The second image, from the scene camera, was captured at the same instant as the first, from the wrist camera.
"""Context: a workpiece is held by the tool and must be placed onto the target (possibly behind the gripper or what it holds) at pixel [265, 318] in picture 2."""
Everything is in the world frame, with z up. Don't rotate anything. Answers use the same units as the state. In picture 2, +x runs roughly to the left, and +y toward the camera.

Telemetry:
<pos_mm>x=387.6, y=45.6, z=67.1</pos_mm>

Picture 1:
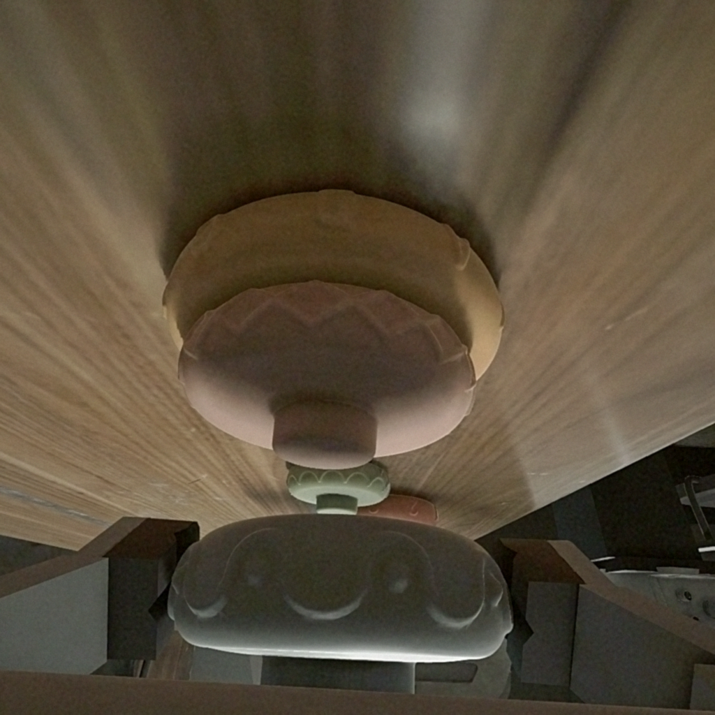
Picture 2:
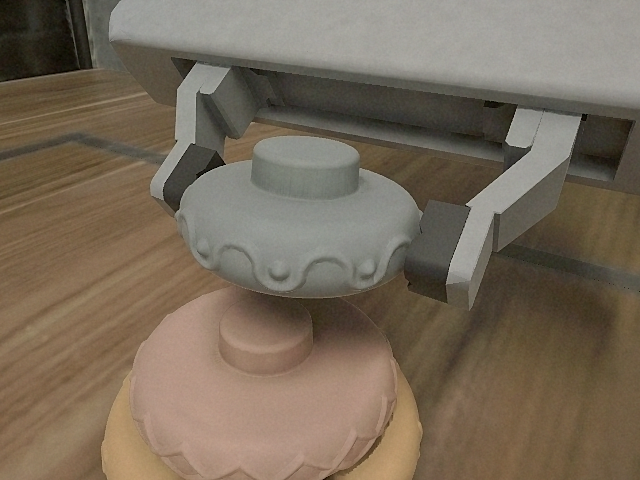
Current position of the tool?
x=387.6, y=45.6, z=67.1
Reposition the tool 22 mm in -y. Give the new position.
x=387.6, y=23.6, z=67.1
